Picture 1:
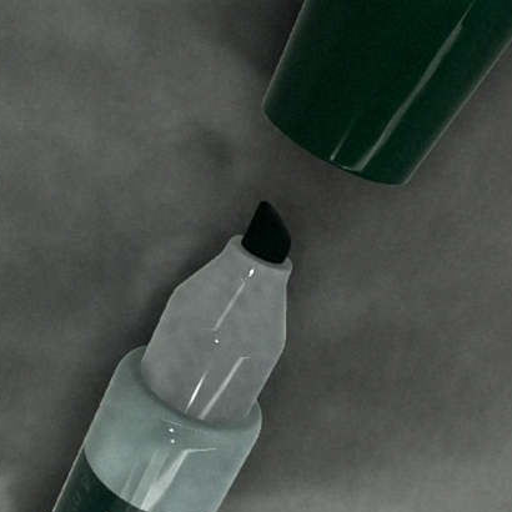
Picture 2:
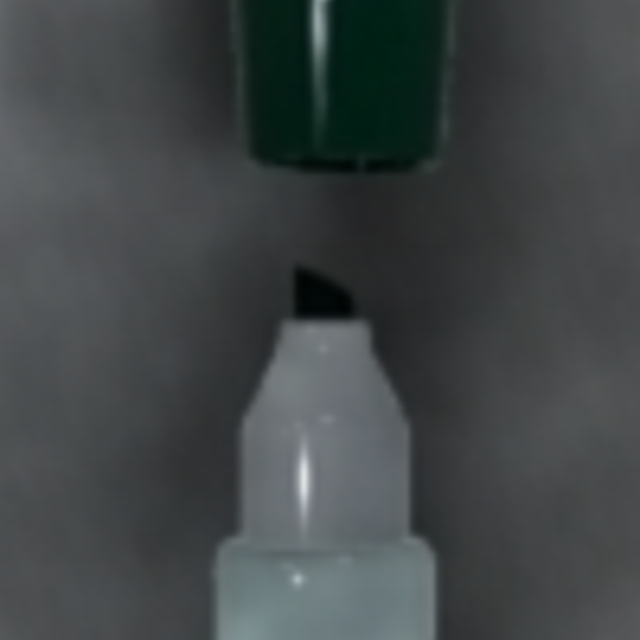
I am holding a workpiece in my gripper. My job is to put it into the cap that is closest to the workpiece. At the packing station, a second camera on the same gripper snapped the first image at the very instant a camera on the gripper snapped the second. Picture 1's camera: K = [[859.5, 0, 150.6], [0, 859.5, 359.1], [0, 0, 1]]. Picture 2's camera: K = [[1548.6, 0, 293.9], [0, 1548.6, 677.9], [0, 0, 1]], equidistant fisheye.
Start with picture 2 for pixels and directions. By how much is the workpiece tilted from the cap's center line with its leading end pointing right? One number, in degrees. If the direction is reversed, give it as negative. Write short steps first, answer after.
Leading end at (312, 264)
20 mm back along its center line: (313, 517)
If it were straight, that would be at (311, 515)
The difference has a component of 3.0 px right
At about 12.59 px/mm, that's 3.0 / 12.59 = 0.2 mm
Its back end leans asin(0.2 / 20) = 1° that way, so its leading end points left
Answer: -1

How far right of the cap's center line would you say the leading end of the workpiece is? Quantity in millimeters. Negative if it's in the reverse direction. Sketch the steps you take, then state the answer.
Leading end at (312, 264), cap at (342, 165)
Gap along the axis ≈ 7.9 mm
Pushed straight in, it lands at (313, 165)
Its miss has a component of 29.6 px left
Scale that way ≈ 12.84 px/mm
Offset = 29.6 / 12.84 = 2.3 mm
Answer: -2.3

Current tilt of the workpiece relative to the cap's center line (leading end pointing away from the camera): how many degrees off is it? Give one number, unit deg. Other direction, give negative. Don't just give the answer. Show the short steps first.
If it were straight, the workpiece would be seen about 89° from end-on
It's seen about 85° from end-on
Its back end leans 89 - 85 = 4° towards the camera, so its leading end points away from the camera
Answer: +4
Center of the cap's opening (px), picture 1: (334, 142)
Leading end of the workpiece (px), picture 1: (273, 205)
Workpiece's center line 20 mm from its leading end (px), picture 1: (193, 369)
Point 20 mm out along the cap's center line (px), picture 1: (239, 309)
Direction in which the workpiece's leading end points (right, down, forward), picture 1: [0.37, -0.80, -0.47]
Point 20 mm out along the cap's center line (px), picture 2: (340, 417)
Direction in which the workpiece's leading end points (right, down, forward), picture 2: [-0.01, -0.98, -0.18]
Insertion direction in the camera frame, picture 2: [0.01, -0.97, -0.25]
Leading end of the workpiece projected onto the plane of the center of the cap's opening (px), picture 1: (313, 133)
